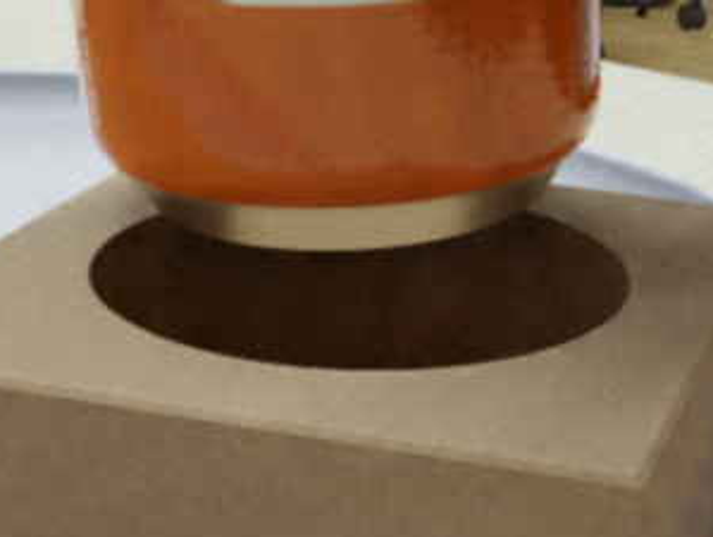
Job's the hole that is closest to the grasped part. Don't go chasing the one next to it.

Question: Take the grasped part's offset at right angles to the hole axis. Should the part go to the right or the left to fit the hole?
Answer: It should go to the right.
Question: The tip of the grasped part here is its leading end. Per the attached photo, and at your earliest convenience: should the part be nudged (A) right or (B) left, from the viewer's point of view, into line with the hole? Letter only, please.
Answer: A
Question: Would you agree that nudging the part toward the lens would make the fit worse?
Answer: No
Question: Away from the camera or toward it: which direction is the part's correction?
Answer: Toward the camera.
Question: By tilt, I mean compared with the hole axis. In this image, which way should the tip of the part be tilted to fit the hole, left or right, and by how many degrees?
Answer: Left, 4 degrees
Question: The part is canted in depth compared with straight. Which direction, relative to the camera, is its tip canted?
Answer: Away from the camera
